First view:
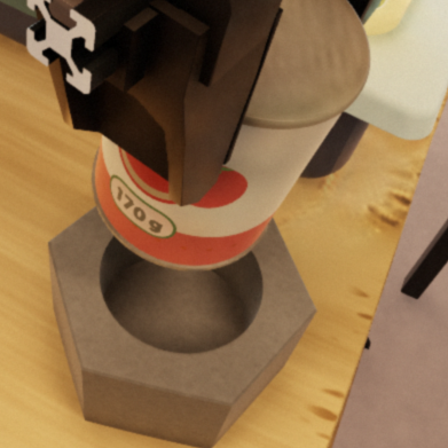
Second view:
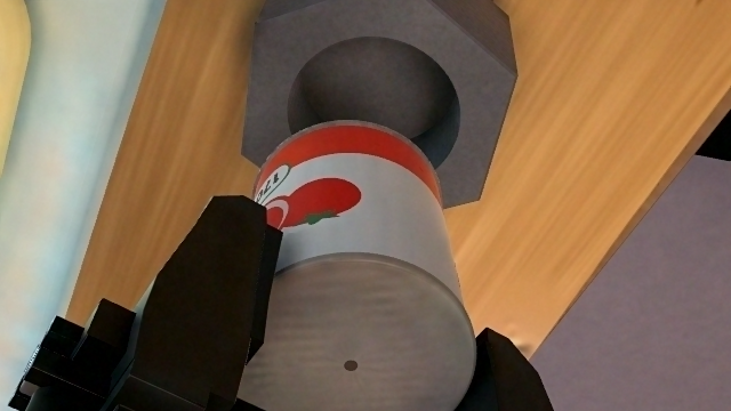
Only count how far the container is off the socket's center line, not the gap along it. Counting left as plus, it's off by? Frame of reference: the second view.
3.0 mm
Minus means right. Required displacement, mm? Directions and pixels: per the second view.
-3.0 mm
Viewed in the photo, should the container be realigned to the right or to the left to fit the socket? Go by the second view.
Right
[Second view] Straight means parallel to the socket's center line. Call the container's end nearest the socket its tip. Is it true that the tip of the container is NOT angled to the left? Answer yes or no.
no
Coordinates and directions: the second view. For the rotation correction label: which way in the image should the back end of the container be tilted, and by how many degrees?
Left, 5.5°
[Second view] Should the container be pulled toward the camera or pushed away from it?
pulled
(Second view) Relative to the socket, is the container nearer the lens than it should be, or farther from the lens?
Farther
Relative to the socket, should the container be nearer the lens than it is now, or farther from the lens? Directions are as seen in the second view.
Nearer
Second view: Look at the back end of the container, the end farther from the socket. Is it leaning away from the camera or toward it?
Toward it
